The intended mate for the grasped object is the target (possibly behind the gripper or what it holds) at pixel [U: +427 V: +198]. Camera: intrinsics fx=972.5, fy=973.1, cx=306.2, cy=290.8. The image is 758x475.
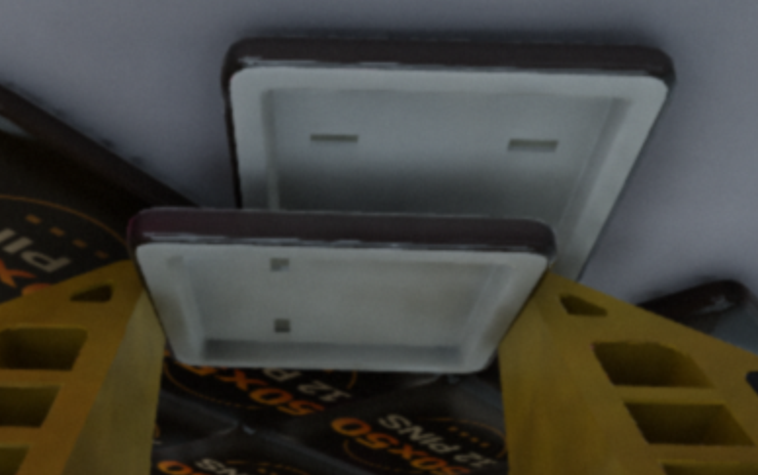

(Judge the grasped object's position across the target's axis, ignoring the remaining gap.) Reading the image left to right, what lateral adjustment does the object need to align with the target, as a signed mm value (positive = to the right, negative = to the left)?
+12.3 mm
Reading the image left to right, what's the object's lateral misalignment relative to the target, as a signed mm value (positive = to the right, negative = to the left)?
-12.3 mm
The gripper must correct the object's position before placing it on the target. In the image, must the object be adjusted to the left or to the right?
To the right
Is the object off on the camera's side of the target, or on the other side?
the other side
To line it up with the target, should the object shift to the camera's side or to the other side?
the camera's side
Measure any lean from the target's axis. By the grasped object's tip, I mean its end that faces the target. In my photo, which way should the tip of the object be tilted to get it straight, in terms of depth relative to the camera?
Away from the camera
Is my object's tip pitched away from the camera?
No.
